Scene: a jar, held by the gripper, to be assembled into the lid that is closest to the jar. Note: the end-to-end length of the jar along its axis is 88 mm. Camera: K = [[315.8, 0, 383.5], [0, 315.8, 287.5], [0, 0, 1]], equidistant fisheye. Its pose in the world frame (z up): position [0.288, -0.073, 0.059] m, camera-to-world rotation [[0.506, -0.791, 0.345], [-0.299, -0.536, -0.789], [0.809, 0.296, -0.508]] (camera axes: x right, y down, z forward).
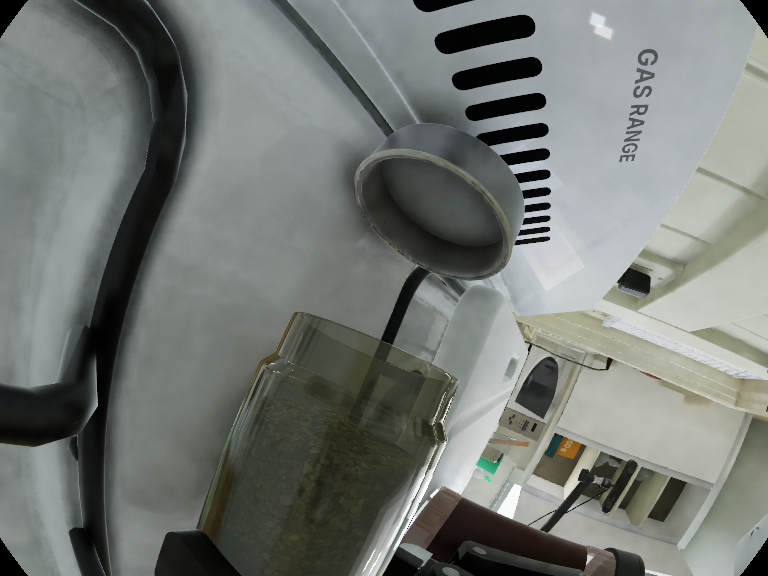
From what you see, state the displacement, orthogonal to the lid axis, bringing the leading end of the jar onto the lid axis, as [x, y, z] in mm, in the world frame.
[0.0, 5.3, -3.3]
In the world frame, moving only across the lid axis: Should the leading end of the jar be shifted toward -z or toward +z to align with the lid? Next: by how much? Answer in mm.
-z, 3.3 mm
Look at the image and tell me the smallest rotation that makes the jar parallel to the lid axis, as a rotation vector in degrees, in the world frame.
[0, -6, -8]
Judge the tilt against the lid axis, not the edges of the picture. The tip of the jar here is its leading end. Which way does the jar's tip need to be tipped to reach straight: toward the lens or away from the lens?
Away from the lens, by 3.6°.
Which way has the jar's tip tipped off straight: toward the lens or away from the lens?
Toward the lens, by 3.6°.
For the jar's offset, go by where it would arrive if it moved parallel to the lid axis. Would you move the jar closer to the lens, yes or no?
Yes
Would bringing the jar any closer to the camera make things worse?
No
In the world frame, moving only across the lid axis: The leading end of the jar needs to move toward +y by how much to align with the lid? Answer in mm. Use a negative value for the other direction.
5.3
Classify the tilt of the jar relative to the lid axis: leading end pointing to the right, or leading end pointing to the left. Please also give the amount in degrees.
left, 9.0 degrees
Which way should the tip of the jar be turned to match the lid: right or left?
Right
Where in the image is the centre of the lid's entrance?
(427, 224)
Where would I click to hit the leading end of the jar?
(375, 350)
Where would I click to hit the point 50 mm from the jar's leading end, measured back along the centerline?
(295, 535)
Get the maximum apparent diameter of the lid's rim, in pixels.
159 px
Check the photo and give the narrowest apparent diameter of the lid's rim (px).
91 px
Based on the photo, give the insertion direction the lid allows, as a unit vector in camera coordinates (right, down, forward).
[0.51, -0.79, 0.34]
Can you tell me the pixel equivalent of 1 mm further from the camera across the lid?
2.2
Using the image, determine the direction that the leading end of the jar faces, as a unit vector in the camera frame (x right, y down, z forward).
[0.38, -0.88, 0.29]
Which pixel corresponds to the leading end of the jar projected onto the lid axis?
(355, 335)
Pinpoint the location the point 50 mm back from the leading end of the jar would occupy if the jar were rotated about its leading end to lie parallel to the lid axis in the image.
(262, 525)
